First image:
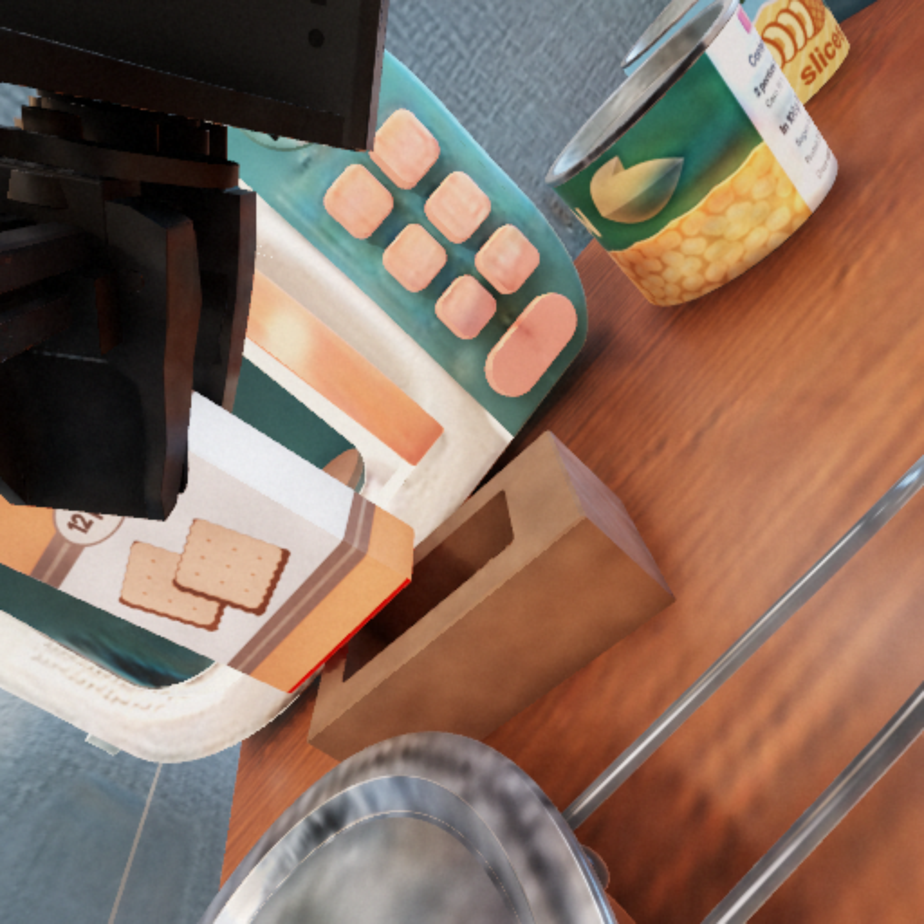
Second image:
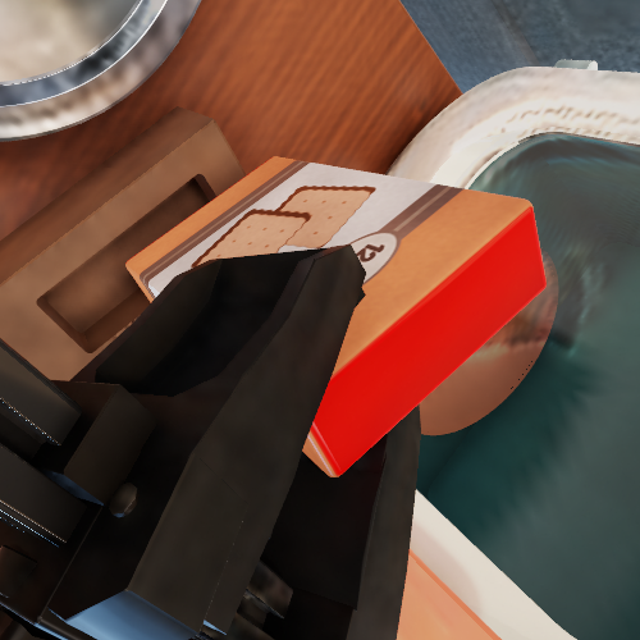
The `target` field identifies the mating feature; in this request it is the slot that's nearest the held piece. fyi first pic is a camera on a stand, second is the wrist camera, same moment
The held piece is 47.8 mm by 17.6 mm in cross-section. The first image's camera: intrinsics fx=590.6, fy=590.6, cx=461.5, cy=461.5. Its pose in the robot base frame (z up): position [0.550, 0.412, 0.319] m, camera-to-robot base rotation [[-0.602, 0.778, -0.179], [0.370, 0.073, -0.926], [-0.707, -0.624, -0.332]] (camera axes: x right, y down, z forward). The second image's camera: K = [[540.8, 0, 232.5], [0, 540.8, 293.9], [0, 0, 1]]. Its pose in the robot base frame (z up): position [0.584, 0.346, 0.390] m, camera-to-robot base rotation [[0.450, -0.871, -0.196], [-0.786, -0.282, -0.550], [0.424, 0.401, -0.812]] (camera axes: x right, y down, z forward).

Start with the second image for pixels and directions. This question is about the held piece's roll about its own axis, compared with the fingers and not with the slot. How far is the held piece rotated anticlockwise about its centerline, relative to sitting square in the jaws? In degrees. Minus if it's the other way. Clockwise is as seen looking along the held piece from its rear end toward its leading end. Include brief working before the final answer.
Across its leading end, its midline runs from (140, 289) to (286, 182)
Square in the fingers, that would run from (146, 296) to (282, 174)
So it's rolled about 6° clockwise
=> -6
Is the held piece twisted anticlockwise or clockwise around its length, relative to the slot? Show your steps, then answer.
Across its leading end, its midline runs from (140, 289) to (286, 182)
Matched to the slot, that would run from (145, 295) to (282, 176)
So it's rolled about 5° clockwise
=> Clockwise
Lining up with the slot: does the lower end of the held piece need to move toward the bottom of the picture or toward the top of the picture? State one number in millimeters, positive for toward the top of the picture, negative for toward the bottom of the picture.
-7.1
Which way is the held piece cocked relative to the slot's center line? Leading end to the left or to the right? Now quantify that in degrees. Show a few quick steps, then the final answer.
Leading end at (216, 234)
50 mm back along its center line: (338, 292)
If it were straight, that would be at (326, 319)
The difference has a component of 11.2 px to the right
At about 4.75 px/mm, that's 11.2 / 4.75 = 2.4 mm
Its rear end leans asin(2.4 / 50) = 3° that way, so its leading end points to the left
=> Left, 3°
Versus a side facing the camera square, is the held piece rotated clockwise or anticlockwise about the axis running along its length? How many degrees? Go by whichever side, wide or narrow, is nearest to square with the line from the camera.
Clockwise, 32°
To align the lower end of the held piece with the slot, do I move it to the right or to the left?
Left
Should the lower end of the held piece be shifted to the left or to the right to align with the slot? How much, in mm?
Left, 18.5 mm
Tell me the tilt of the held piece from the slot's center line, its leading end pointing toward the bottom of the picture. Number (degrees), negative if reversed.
6
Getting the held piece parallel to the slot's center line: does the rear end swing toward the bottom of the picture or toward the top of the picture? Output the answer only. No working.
Down
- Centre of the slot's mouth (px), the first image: (423, 584)
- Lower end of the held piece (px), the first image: (353, 614)
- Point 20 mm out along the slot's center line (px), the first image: (354, 531)
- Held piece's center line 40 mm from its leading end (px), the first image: (194, 529)
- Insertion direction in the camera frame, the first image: [0.71, 0.62, 0.33]
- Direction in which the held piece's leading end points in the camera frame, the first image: [0.77, 0.54, 0.36]
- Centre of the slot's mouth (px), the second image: (143, 265)
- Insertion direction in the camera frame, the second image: [-0.42, -0.40, 0.81]
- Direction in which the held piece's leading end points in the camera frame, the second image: [-0.46, -0.30, 0.83]
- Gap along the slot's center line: 4.2 mm
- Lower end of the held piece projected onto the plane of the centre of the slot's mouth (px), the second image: (209, 229)
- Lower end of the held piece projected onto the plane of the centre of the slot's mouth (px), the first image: (367, 623)
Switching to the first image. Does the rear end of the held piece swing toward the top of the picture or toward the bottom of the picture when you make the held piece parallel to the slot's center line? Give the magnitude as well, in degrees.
Up, 6°
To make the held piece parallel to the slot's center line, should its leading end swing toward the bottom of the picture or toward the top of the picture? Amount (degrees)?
Down, 6°
